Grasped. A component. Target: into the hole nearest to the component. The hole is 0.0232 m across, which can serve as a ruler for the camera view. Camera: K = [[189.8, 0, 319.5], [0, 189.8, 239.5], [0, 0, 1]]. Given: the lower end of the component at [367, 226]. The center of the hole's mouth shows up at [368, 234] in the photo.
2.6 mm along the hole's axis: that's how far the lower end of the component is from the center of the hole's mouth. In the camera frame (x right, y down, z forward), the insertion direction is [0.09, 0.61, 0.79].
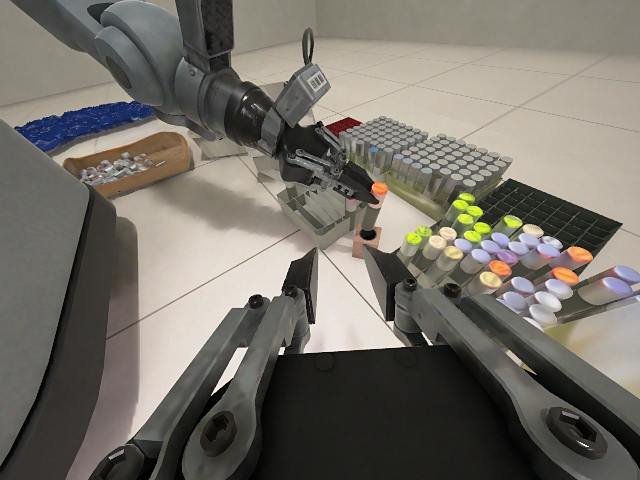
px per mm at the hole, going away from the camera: 0.5
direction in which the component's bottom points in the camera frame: [0.00, 0.56, 0.83]
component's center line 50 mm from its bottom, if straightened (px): [370, 202]
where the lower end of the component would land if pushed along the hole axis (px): [366, 227]

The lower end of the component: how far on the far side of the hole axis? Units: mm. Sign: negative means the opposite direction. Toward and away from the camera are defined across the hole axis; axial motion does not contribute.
12.4

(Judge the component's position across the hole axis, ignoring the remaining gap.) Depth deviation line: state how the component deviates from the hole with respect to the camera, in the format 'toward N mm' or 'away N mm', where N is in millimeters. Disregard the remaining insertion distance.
away 12.4 mm

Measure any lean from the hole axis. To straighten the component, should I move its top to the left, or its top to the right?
Top to the left

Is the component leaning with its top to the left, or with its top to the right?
Top to the right

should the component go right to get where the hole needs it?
yes

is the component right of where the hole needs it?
no

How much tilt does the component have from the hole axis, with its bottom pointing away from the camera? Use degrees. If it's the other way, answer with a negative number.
2
